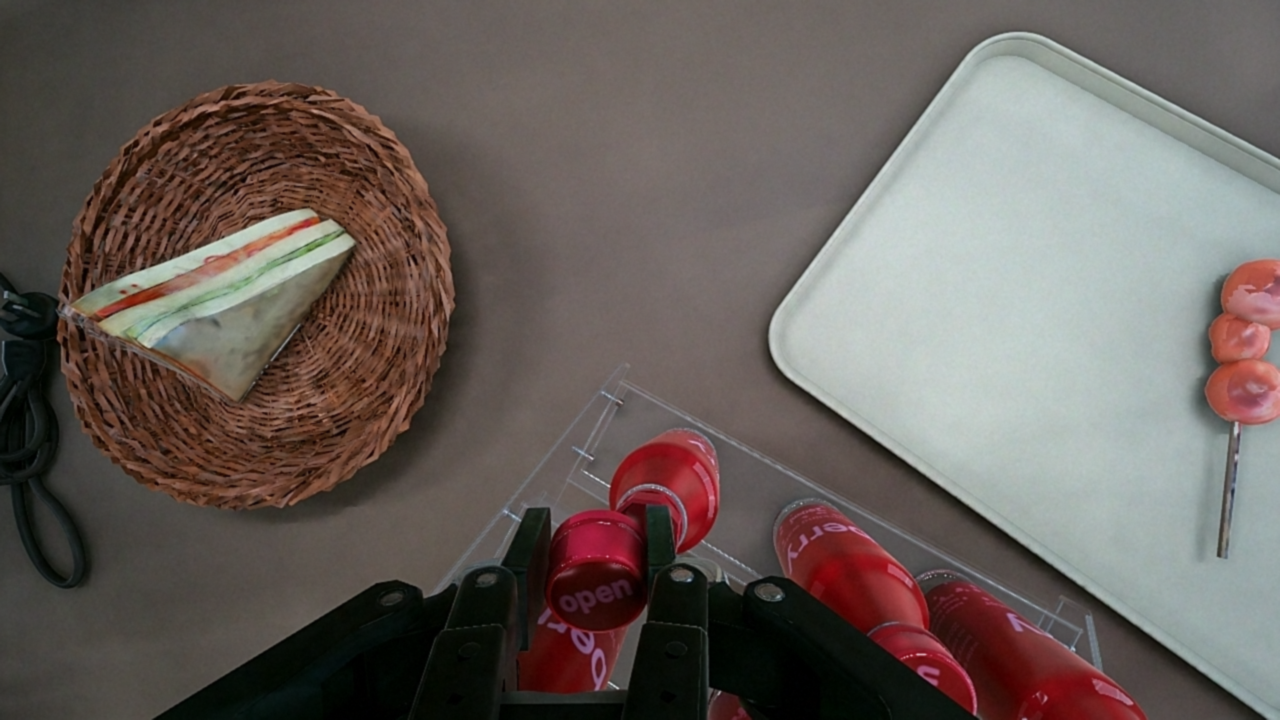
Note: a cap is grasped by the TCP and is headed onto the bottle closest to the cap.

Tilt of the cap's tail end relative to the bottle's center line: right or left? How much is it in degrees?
right, 9.0 degrees
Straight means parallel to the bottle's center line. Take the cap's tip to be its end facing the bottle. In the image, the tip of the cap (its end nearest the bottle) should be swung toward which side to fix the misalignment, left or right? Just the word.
right
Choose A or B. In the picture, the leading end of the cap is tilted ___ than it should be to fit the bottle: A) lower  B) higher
B
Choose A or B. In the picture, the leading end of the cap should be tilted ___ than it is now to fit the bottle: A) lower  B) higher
A
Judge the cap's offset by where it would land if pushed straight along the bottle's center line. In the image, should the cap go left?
No
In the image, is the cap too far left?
Yes
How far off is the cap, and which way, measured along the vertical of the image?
1 mm toward the bottom
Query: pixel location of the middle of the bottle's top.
[642, 534]
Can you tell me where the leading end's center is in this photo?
[600, 550]
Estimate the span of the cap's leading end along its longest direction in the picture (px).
99 px
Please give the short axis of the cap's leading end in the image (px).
78 px
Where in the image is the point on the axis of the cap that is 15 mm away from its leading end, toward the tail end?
[597, 590]
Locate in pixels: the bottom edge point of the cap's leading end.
[600, 587]
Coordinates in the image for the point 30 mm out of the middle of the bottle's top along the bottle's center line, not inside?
[625, 563]
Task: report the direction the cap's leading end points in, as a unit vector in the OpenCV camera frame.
[-0.02, -0.37, 0.93]
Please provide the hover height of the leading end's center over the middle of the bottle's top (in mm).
16 mm
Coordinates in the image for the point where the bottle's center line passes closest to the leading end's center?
[634, 548]
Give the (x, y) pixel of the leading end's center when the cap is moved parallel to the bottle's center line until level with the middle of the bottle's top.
[610, 536]
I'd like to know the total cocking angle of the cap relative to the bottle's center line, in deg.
28.5 degrees
